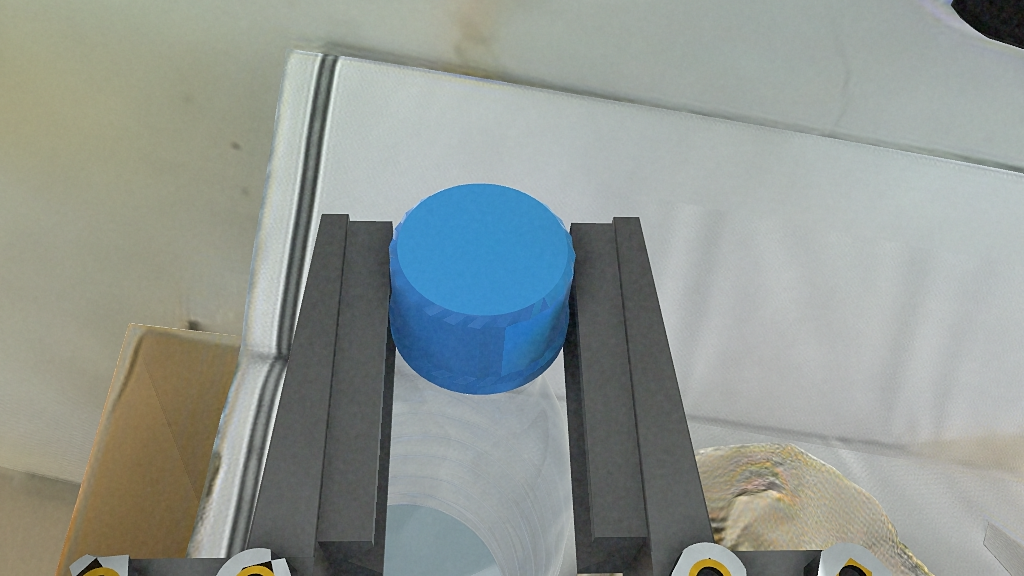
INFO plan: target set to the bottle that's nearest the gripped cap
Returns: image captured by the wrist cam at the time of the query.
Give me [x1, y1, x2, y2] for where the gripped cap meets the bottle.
[380, 190, 670, 480]
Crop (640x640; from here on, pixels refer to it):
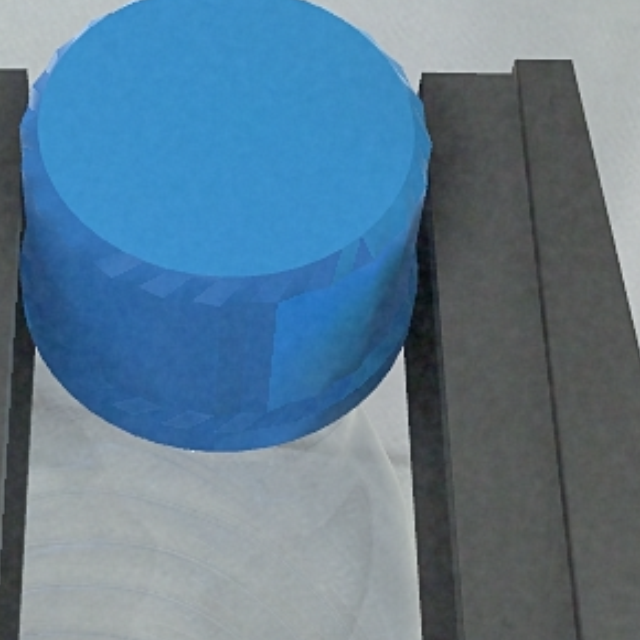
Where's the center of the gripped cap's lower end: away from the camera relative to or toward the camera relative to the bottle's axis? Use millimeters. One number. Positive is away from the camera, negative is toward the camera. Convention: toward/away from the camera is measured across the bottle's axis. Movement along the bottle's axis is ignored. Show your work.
Lower end at [219, 281], bottle at [230, 326]
Gap along the axis ≈ 9.1 mm
Pushed straight on, it lands at [203, 338]
Its miss has a component of 18.7 px toward the camera
Scale that way ≈ 9.55 px/mm
Offset = 18.7 / 9.55 = 2.0 mm
So: -2.0
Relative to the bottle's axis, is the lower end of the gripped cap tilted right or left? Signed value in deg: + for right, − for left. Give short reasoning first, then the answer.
Lower end at [219, 281]
20 mm back along its center line: [226, 130]
If it were straight, that would be at [259, 135]
The difference has a component of 32.7 px left
At about 13.33 px/mm, that's 32.7 / 13.33 = 2.5 mm
Its rear end leans asin(2.5 / 20) = 7° that way, so its lower end points right
So: 7
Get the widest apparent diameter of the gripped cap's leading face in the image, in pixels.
391 px
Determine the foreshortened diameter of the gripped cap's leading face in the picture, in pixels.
322 px
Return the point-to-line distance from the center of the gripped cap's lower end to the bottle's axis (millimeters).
2.8 mm
